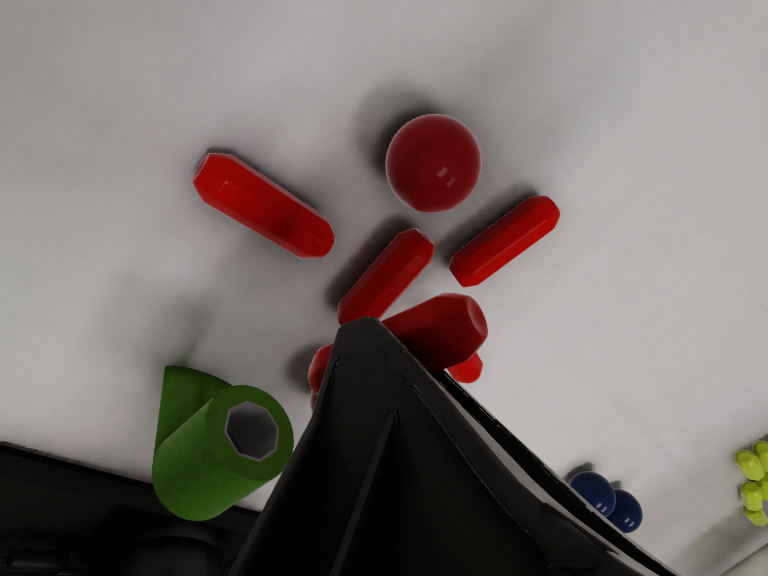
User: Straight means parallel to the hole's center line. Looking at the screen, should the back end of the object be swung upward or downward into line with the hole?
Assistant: upward

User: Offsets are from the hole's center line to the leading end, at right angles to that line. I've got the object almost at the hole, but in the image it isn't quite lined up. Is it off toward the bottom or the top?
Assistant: bottom
